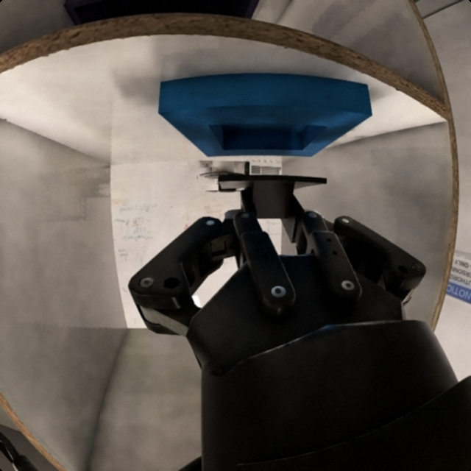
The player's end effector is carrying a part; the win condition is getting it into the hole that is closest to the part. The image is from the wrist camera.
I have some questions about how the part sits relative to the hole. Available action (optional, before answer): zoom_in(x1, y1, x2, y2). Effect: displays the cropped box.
zoom_in(150, 20, 390, 260)
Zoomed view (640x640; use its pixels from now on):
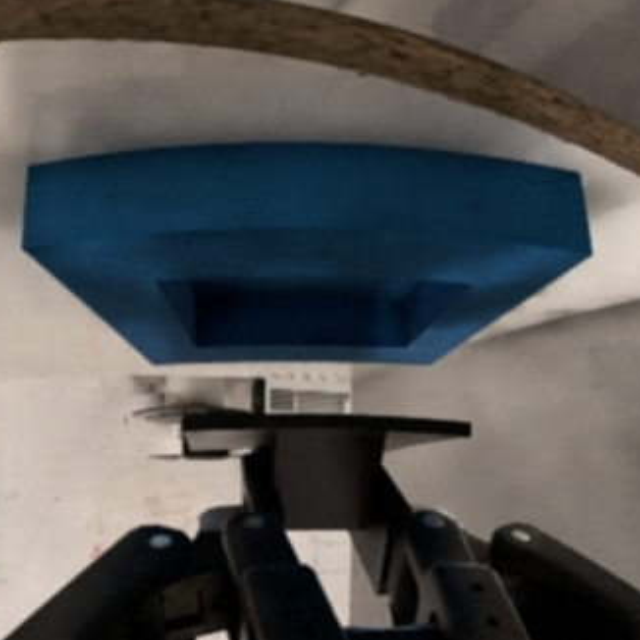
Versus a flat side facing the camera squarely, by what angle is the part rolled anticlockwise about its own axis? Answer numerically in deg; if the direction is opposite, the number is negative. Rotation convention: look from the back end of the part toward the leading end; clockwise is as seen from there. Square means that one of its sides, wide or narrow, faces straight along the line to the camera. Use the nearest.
-10
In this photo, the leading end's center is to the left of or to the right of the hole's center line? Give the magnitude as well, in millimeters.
0 mm
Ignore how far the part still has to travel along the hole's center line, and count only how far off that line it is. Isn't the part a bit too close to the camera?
No
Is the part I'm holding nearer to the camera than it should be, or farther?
It's farther than it should be.
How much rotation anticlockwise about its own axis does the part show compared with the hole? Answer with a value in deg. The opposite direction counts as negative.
-6
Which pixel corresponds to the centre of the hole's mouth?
(307, 317)
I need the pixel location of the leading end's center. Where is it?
(308, 426)
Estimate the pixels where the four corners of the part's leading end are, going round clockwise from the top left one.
(182, 410), (472, 417), (387, 438), (189, 437)
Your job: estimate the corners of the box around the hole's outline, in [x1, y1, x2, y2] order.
[154, 280, 473, 348]
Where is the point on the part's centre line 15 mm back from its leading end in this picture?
(308, 481)
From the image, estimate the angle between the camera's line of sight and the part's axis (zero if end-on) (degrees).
84°
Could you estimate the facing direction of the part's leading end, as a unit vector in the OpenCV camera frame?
[-0.01, -0.99, -0.14]
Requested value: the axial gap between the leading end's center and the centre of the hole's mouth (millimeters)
28 mm
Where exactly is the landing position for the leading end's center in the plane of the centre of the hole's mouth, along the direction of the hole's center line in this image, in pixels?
(306, 326)
